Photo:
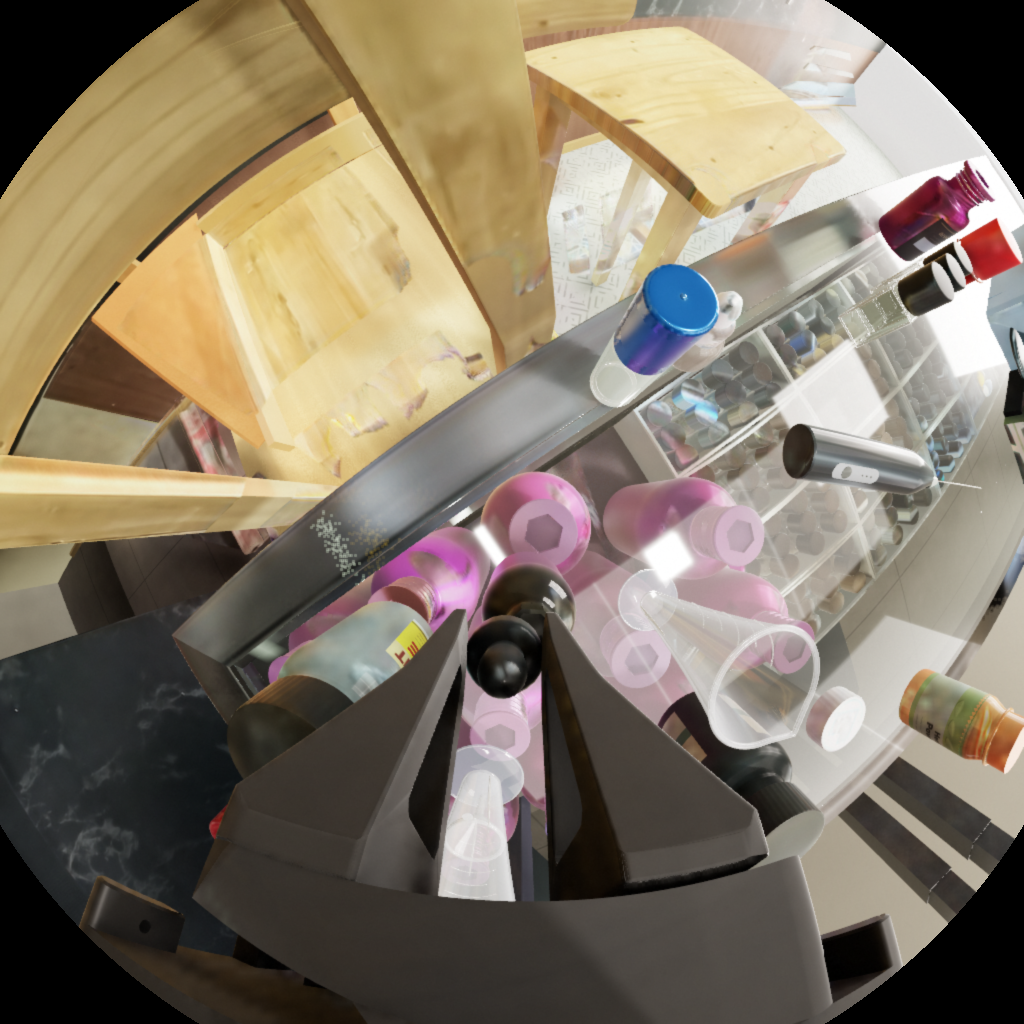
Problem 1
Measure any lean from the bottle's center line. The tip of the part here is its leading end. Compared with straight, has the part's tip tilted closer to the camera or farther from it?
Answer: Farther from the camera.
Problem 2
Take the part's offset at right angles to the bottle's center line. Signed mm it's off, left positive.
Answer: 8.0 mm
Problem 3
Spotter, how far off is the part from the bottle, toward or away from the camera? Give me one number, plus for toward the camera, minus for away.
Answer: -3.9 mm
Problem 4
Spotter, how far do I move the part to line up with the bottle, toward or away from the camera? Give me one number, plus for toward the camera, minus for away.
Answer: +3.9 mm
